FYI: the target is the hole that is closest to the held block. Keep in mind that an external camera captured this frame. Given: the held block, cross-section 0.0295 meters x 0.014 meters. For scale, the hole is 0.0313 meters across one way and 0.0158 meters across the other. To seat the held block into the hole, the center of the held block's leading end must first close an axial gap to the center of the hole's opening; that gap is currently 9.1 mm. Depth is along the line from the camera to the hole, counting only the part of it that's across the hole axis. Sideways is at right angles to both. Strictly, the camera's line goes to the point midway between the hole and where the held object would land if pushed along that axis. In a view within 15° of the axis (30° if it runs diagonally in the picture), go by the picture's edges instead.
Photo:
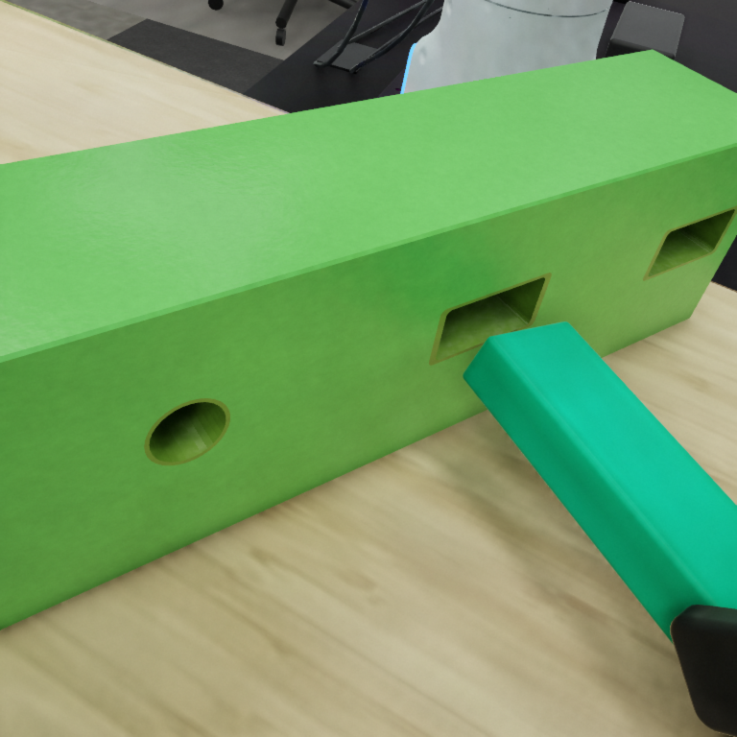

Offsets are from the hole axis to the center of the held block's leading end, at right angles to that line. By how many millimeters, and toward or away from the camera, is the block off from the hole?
1.6 mm away from the camera.
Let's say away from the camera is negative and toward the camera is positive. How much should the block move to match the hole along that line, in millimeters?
+1.6 mm
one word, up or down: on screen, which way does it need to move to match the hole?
up
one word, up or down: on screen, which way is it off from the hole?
down
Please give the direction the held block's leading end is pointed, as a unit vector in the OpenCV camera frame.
[-0.52, -0.72, 0.45]
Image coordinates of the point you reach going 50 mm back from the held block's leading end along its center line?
(660, 517)
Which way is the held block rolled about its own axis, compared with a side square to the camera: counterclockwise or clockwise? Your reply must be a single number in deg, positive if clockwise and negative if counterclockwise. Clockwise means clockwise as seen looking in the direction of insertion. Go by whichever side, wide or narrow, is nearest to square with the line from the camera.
-35
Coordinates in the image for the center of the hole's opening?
(491, 318)
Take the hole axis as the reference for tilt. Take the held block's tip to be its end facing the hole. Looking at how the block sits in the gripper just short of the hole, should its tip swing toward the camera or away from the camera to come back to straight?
Its tip should swing 5° away from the camera.
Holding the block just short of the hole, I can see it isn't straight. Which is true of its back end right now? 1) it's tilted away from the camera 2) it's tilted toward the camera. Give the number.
1
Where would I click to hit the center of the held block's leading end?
(514, 346)
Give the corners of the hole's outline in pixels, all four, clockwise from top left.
(447, 311), (546, 276), (528, 324), (434, 361)
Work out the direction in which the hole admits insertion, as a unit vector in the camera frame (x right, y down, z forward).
[-0.55, -0.63, 0.55]
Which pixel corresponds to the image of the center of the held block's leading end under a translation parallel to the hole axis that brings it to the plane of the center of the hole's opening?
(490, 324)
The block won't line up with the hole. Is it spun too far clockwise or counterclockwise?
It's spun 13° too far clockwise.
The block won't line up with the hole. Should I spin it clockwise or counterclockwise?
Spin it 13° counterclockwise.
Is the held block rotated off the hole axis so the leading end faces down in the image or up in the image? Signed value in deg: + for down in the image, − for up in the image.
-6
